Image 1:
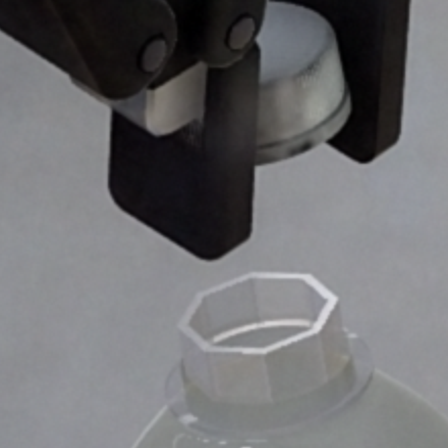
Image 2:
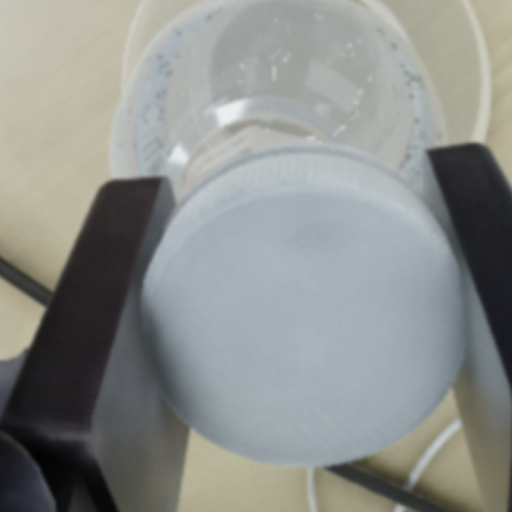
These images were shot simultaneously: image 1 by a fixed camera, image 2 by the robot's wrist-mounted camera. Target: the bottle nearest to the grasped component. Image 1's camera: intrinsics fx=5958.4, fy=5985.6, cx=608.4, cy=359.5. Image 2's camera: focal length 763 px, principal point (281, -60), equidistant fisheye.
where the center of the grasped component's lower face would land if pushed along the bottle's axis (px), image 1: (281, 289)
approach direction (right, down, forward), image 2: [0.05, 0.07, 1.00]
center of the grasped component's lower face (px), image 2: (304, 285)
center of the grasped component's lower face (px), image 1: (251, 119)
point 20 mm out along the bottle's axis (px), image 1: (236, 192)
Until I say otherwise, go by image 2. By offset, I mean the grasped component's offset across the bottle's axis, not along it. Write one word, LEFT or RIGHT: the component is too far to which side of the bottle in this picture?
RIGHT
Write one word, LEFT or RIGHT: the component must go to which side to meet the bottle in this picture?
LEFT
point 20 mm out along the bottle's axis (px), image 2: (247, 274)
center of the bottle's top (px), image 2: (260, 221)
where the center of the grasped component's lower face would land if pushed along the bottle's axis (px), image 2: (308, 206)
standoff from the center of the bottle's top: 28.2 mm
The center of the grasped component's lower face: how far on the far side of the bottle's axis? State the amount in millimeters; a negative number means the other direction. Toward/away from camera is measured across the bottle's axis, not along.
-3.0
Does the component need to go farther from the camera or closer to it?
Farther from the camera, by 3.0 mm.
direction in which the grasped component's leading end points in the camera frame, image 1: [0.12, 0.85, 0.51]
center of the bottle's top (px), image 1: (257, 312)
